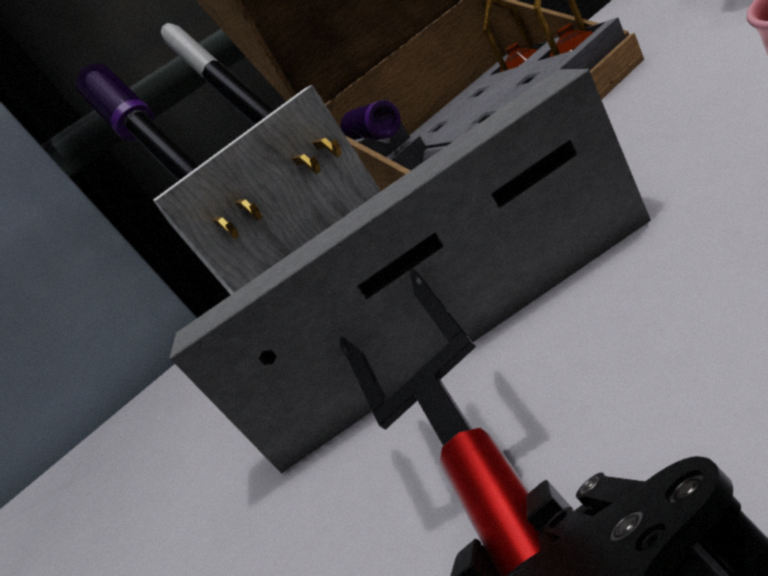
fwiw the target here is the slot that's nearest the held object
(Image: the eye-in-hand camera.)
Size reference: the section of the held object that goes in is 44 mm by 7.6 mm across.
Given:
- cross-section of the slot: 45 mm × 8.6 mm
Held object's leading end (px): [378, 306]
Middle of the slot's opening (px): [400, 266]
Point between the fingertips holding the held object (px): [525, 547]
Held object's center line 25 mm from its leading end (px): [398, 340]
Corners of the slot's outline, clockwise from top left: [356, 286], [435, 232], [444, 246], [366, 299]
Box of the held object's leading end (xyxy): [338, 267, 418, 343]
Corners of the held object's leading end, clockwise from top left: [338, 339], [412, 267], [418, 273], [344, 343]
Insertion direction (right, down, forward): [-0.22, -0.34, 0.91]
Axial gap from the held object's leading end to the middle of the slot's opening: 30.2 mm
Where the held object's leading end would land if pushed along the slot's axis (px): [364, 282]
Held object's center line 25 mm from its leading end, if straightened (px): [391, 330]
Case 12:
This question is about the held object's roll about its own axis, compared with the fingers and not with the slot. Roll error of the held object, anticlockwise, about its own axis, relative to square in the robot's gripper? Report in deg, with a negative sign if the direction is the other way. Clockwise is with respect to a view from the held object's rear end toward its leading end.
0
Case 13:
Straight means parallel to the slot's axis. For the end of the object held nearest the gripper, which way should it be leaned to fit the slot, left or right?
left
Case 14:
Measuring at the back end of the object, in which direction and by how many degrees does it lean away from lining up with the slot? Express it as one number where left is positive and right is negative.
-7°
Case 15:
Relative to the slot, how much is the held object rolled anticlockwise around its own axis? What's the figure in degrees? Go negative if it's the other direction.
12
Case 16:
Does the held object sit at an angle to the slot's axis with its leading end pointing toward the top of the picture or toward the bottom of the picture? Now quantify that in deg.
Up, 11°
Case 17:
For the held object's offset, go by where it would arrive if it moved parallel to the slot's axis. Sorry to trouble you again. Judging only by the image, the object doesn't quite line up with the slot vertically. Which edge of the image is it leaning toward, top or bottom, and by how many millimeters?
Bottom, 6.9 mm
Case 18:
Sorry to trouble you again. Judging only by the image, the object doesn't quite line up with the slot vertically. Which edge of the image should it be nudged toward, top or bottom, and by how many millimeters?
Top, 6.9 mm
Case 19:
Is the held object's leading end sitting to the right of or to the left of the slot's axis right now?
Left
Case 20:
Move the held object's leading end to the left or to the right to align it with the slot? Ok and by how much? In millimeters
Right, 17.6 mm
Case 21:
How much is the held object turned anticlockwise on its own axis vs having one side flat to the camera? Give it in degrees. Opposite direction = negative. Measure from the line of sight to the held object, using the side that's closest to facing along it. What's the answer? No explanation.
16
